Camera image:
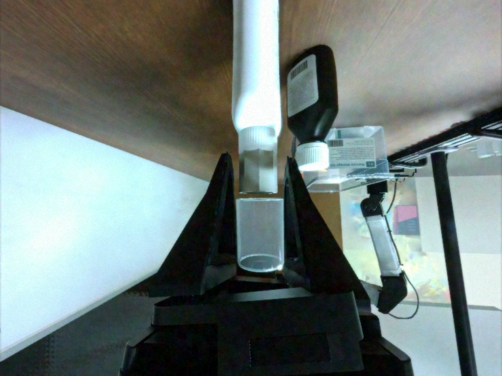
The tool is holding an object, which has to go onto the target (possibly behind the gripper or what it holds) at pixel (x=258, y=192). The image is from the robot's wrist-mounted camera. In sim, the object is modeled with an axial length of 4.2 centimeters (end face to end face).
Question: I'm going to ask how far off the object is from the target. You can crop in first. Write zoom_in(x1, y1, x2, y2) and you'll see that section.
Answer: zoom_in(220, 170, 340, 290)
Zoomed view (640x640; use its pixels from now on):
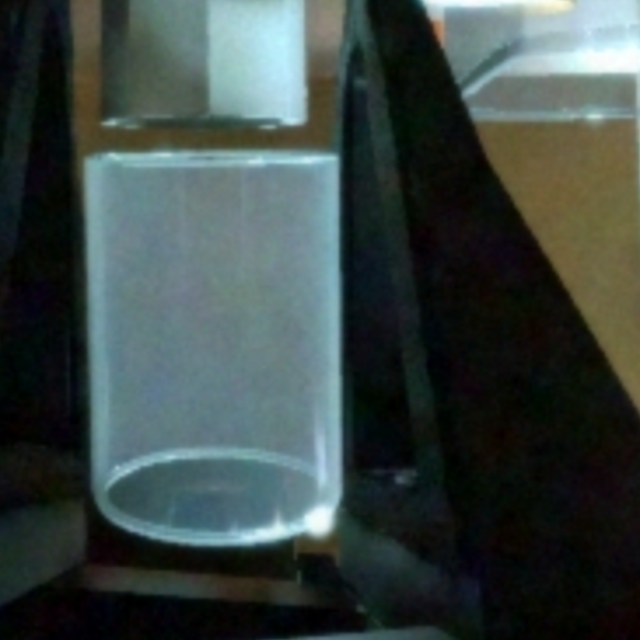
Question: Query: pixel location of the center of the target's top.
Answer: (203, 122)
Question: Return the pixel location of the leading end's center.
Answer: (210, 154)
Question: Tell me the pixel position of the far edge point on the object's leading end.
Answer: (210, 151)
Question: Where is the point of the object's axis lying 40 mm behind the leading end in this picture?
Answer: (216, 481)
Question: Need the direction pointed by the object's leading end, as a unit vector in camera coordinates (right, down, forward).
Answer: [-0.02, -1.00, 0.03]
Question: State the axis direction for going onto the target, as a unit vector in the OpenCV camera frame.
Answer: [0.00, -1.00, 0.10]
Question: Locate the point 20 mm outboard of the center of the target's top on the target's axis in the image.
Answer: (204, 283)
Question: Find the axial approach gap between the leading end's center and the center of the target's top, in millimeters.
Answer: 4 mm
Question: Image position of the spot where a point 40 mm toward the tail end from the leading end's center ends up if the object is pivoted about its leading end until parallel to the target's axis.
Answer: (212, 489)
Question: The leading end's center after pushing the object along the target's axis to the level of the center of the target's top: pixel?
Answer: (210, 121)
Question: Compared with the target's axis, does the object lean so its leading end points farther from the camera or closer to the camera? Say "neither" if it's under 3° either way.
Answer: closer
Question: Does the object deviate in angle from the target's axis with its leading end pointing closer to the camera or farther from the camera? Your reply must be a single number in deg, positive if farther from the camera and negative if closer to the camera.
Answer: -4
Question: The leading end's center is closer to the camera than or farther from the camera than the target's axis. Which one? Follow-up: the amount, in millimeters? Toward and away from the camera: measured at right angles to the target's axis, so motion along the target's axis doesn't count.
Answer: Hard to tell from this view: probably between 21 mm closer and 3 mm farther. A closer look or another angle would help.
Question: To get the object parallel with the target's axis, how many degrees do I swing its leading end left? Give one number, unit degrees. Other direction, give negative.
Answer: -1
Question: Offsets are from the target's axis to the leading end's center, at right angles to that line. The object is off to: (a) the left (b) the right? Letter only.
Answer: b
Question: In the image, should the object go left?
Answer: Yes
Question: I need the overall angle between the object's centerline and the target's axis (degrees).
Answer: 4°
